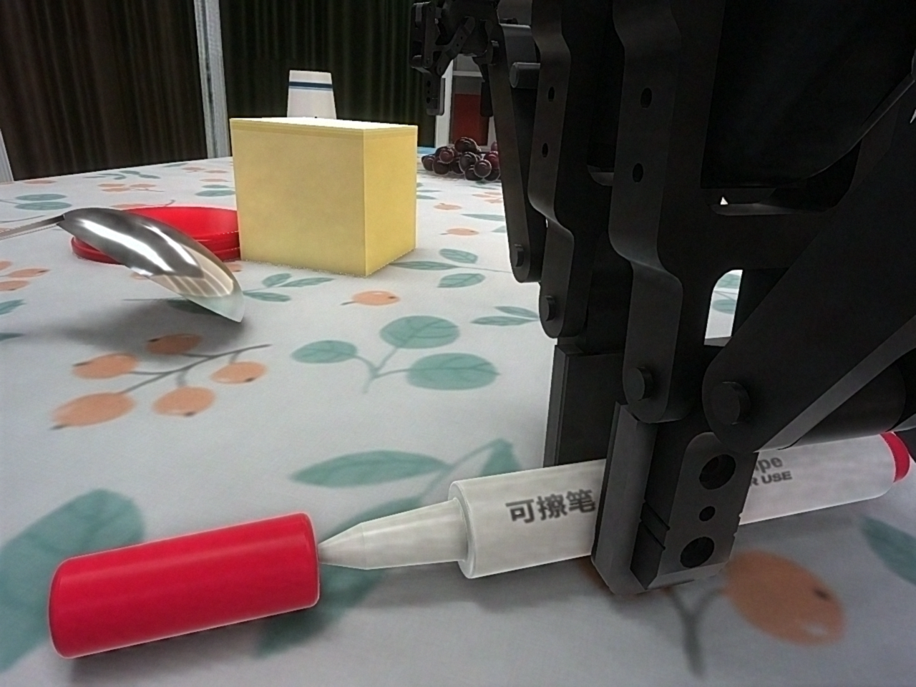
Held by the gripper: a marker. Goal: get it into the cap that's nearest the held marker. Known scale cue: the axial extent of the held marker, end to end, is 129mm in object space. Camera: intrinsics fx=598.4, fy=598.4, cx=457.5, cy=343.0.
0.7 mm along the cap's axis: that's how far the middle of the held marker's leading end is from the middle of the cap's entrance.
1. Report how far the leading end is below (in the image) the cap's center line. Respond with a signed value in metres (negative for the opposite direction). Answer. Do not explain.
-0.0003

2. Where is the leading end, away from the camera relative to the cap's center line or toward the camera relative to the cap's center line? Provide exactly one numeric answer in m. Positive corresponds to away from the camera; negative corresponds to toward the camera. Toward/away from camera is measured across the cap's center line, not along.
0.0002

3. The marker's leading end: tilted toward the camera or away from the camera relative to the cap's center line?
Away

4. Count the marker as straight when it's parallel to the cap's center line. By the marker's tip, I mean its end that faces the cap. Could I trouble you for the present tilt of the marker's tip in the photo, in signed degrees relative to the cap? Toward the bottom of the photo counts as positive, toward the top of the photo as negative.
-2°

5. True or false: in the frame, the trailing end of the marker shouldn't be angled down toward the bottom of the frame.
True

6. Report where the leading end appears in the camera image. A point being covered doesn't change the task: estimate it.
(317, 554)

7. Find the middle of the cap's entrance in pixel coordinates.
(313, 556)

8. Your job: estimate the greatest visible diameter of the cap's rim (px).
79 px

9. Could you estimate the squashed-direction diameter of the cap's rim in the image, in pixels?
6 px

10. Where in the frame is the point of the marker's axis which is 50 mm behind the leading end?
(576, 508)

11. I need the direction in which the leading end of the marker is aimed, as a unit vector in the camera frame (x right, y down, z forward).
[-0.96, 0.09, -0.26]

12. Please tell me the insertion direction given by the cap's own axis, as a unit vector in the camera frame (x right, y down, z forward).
[-0.93, 0.09, -0.34]

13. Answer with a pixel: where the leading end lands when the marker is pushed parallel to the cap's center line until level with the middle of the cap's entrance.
(313, 554)

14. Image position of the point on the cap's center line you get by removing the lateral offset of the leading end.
(317, 556)
